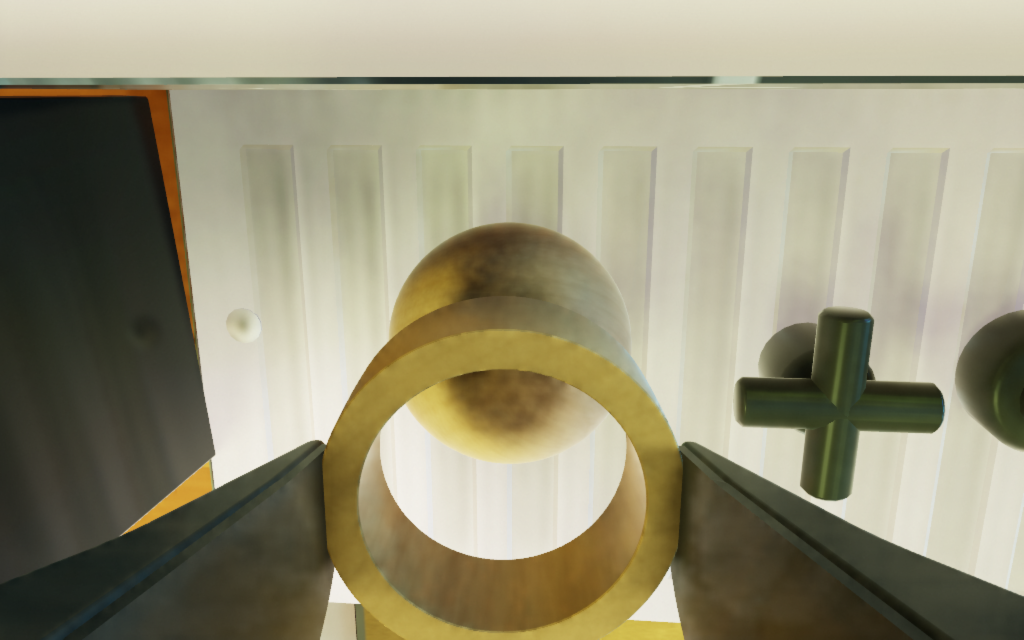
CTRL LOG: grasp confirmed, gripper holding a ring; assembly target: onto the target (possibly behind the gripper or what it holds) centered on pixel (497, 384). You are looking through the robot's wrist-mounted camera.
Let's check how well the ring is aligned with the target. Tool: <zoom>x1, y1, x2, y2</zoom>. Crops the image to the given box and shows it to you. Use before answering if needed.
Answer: <zoom>220, 100, 730, 610</zoom>
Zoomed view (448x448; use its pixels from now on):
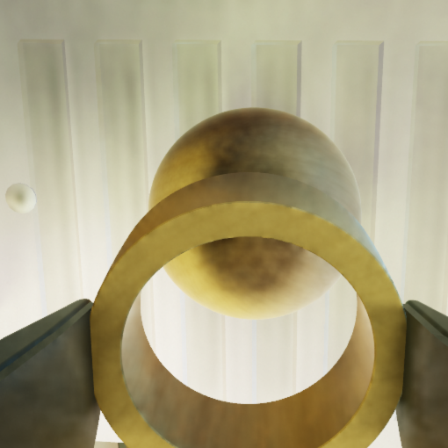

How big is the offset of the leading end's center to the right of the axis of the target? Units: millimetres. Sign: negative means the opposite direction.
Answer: +3

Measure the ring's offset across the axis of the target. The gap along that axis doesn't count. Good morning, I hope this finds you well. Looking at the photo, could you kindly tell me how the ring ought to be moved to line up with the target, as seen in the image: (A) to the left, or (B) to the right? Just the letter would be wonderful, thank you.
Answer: A

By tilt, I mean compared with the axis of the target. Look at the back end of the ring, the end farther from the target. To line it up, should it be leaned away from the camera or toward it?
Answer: Away

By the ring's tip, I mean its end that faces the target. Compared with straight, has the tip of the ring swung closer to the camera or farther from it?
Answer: farther

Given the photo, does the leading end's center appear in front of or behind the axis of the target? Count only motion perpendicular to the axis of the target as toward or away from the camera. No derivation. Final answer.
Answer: behind

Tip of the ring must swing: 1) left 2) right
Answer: 2
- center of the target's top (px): (243, 249)
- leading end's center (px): (248, 307)
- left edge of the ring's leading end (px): (111, 275)
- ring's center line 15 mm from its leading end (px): (248, 356)
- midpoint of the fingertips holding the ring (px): (241, 322)
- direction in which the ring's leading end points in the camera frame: [-0.01, -0.25, 0.97]
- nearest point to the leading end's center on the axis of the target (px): (233, 283)
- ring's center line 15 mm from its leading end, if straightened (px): (237, 358)
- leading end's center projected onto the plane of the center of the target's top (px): (257, 270)
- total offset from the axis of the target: 4 mm
